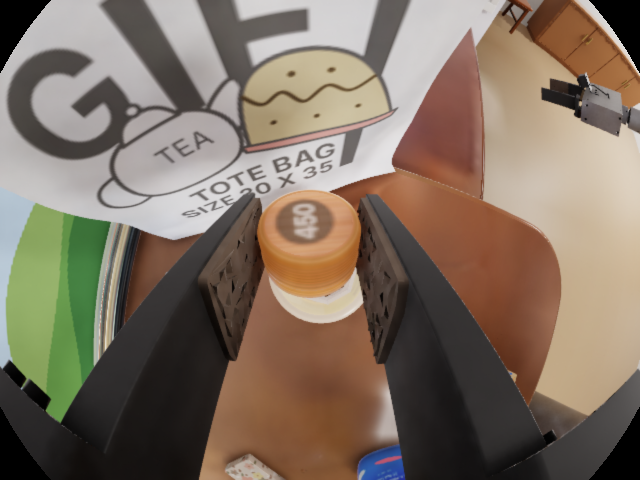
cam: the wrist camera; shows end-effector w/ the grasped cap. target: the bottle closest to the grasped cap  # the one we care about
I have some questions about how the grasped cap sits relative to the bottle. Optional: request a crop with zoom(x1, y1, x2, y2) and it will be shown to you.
zoom(260, 190, 440, 370)
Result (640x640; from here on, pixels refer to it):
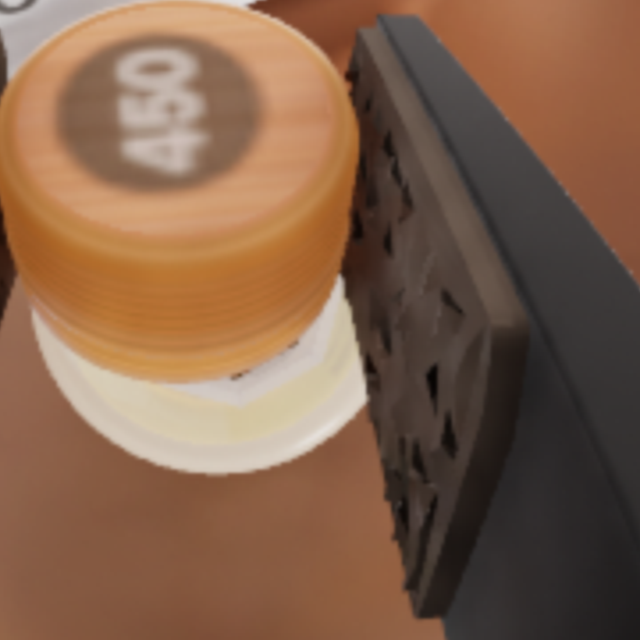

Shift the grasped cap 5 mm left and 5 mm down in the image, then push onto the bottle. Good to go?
Not yet. That move goes the wrong way. Tilt the grasped cap's rear end 31.9° down in the image, pivoting on its leading end. Move the grasped cap 5 mm right and 5 mm down in the image. Then guide it straight on.
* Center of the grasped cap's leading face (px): (179, 239)
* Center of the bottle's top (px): (227, 287)
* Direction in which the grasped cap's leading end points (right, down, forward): [0.00, 0.63, 0.78]
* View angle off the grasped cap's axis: 34.9°

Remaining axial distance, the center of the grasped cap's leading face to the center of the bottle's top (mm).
Unclear from nearly end-on: roughly 8 to 19 mm. A side view would settle it.
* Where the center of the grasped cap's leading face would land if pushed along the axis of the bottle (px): (181, 244)
